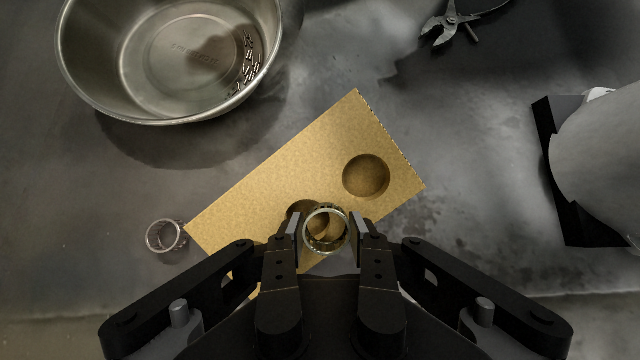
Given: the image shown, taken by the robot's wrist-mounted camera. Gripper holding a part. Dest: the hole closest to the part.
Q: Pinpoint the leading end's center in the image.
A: (326, 223)
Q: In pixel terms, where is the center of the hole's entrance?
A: (306, 221)
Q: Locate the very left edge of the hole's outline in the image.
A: (283, 219)
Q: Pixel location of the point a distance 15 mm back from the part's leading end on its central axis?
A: (326, 231)
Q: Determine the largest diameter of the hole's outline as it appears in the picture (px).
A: 46 px
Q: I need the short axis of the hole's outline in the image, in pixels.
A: 43 px
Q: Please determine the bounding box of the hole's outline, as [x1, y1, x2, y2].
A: [283, 199, 329, 242]
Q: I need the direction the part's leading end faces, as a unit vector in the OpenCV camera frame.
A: [0.02, -0.14, 0.99]
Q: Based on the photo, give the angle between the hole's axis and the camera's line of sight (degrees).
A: 22°
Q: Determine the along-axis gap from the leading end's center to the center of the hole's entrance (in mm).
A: 2 mm
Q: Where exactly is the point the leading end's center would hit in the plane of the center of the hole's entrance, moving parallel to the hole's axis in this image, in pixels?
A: (326, 222)
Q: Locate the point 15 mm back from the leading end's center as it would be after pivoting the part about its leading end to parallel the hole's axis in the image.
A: (326, 232)
